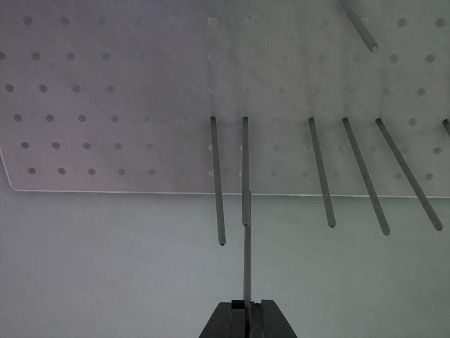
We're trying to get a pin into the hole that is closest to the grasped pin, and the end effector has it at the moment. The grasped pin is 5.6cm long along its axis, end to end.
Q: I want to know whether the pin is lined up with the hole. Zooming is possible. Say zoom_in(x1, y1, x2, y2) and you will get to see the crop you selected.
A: zoom_in(170, 130, 320, 280)
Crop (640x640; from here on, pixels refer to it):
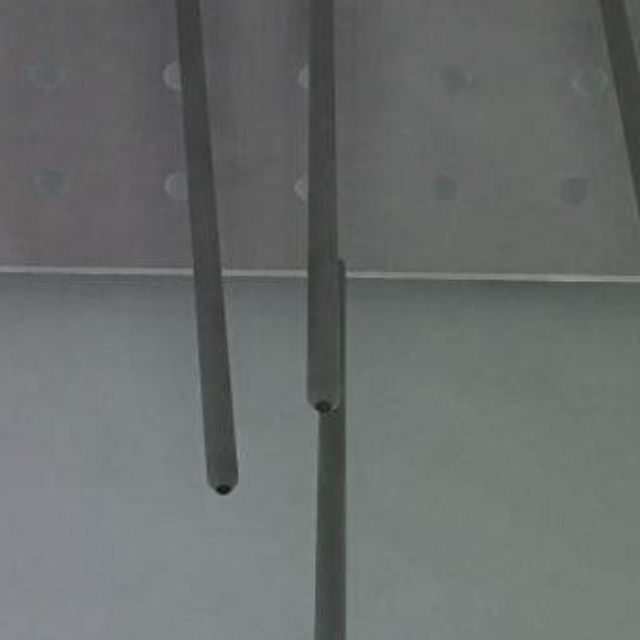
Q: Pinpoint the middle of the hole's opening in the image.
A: [312, 187]
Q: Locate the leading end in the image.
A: [333, 263]
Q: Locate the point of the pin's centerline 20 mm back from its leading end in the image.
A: [332, 431]
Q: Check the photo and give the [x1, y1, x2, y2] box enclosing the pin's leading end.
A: [321, 252, 346, 273]
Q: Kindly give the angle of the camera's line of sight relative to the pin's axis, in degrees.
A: 31°
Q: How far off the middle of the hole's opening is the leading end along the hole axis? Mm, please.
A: 12.6 mm
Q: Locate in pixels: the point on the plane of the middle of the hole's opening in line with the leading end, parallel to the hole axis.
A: [332, 161]
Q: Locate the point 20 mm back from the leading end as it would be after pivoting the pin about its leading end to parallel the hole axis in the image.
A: [336, 459]
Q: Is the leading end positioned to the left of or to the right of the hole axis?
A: Right
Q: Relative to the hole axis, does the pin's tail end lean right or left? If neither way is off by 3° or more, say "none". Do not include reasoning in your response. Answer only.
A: none
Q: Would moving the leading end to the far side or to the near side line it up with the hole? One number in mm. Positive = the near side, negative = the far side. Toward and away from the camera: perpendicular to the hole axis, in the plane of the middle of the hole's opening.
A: -2.3
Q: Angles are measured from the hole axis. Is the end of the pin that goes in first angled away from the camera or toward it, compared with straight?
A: away
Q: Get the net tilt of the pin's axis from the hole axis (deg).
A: 6°
